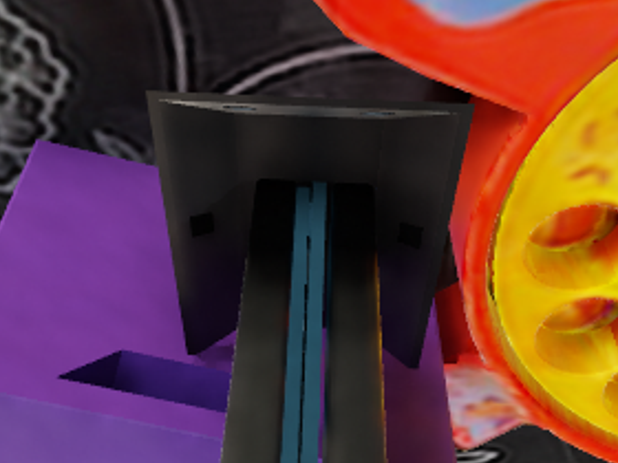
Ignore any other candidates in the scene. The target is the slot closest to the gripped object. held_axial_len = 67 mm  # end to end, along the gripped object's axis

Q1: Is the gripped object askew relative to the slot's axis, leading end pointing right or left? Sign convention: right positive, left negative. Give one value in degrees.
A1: 12

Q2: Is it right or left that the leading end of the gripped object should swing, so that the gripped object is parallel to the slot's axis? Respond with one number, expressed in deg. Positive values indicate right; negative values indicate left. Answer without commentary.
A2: -12

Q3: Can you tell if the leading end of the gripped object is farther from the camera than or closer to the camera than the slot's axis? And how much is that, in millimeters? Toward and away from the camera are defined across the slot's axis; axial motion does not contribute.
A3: 12.8 mm farther

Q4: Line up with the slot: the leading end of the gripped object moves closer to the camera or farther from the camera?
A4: Closer

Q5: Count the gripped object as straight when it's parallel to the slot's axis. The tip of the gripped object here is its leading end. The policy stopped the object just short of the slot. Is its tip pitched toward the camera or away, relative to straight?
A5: Its tip is pitched away from the camera.

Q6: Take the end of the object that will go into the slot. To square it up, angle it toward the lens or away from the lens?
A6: Toward the lens
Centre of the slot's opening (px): [178, 381]
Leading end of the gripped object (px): [302, 341]
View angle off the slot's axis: 39°
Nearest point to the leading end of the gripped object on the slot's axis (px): [186, 356]
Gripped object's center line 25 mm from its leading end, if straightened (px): [343, 242]
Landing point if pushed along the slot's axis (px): [292, 365]
